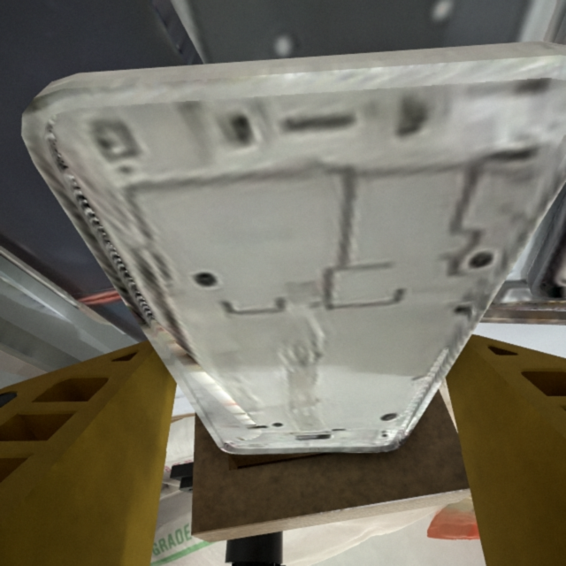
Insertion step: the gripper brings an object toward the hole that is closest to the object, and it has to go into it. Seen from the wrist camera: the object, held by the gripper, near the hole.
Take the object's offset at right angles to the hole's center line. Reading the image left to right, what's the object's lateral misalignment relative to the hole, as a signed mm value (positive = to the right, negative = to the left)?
-2.6 mm
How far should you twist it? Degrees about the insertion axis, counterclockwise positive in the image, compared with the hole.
+7
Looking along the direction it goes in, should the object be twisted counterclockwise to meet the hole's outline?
Yes.
